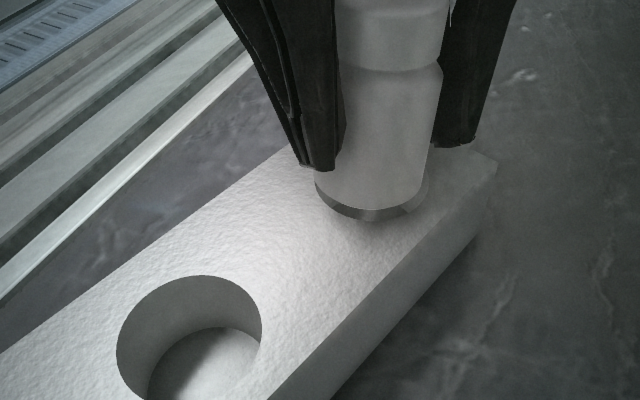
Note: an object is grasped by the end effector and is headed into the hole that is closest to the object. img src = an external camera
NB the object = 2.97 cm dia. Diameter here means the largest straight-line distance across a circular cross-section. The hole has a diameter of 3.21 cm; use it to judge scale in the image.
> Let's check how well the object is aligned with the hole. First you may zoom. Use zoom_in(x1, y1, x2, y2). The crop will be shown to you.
zoom_in(200, 0, 570, 370)
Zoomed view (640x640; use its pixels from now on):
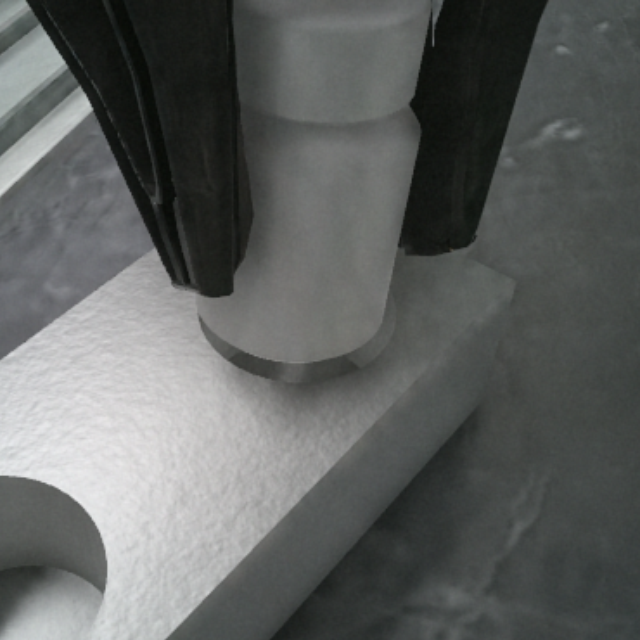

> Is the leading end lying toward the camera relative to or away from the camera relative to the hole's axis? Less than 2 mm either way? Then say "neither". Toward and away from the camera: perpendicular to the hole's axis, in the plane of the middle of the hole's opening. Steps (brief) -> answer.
Leading end at (287, 309), hole at (296, 307)
Gap along the axis ≈ 2.0 mm
Pushed straight in, it lands at (287, 318)
Its miss has a component of 11.4 px toward the camera
Scale that way ≈ 4.4 px/mm
Offset = 11.4 / 4.4 = 2.6 mm
Answer: Toward

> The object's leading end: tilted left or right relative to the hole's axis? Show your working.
Leading end at (287, 309)
30 mm back along its center line: (308, 138)
If it were straight, that would be at (295, 153)
The difference has a component of 12.4 px right
At about 7.32 px/mm, that's 12.4 / 7.32 = 1.7 mm
Its top leans asin(1.7 / 30) = 3° that way, so its leading end points left
Answer: Left

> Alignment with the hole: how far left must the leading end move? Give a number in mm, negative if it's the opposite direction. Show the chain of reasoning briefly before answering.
Leading end at (287, 309), hole at (296, 307)
Gap along the axis ≈ 2.0 mm
Pushed straight in, it lands at (287, 318)
Its miss has a component of 8.3 px left
Scale that way ≈ 6.19 px/mm
Offset = 8.3 / 6.19 = 1.3 mm
Answer: -1.3

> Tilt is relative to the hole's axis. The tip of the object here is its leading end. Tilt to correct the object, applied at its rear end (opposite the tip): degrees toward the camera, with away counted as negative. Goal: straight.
8°
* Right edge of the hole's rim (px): (396, 312)
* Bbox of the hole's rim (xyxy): [198, 242, 396, 382]
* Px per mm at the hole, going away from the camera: 4.3
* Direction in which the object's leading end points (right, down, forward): [-0.04, 0.76, 0.65]
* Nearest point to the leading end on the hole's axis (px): (296, 298)
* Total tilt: 8°
